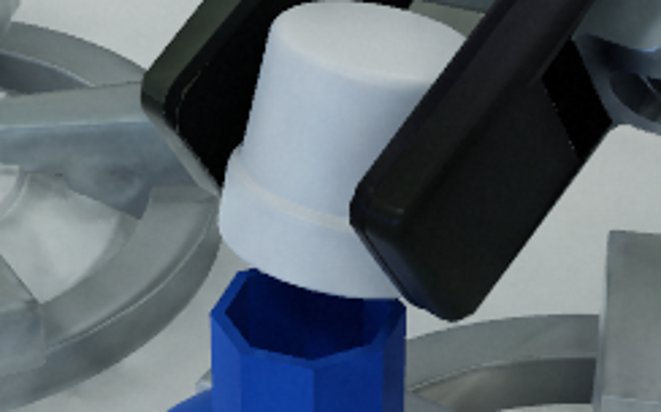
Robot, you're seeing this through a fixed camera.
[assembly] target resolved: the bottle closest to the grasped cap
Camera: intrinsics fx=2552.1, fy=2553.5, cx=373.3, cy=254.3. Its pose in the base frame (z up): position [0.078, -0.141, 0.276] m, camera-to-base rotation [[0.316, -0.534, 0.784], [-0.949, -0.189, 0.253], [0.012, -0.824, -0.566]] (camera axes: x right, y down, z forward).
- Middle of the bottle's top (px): (308, 309)
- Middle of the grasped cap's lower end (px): (339, 243)
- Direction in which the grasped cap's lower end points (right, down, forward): [-0.18, 0.89, 0.42]
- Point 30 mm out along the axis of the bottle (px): (308, 57)
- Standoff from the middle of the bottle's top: 6 mm
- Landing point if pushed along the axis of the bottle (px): (339, 290)

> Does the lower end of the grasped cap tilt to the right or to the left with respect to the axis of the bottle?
Left

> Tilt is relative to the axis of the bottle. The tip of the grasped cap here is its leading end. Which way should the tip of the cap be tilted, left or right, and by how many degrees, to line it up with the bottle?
Right, 10 degrees

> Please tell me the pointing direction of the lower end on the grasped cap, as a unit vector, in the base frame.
[-0.21, 0.10, -0.97]

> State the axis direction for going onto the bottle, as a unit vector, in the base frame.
[0.00, 0.00, -1.00]

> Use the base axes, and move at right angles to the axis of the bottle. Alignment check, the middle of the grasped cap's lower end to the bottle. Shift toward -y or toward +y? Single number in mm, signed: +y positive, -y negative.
2

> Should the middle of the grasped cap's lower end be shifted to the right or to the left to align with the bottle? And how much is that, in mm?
Left, 3 mm

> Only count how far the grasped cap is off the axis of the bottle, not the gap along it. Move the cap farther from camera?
No

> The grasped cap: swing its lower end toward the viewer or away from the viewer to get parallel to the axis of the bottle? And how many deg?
Away, 9 degrees

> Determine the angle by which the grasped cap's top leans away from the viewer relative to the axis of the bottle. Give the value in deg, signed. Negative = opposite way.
9

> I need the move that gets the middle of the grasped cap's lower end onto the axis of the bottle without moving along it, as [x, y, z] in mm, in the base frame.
[-4.4, 1.8, 0.0]
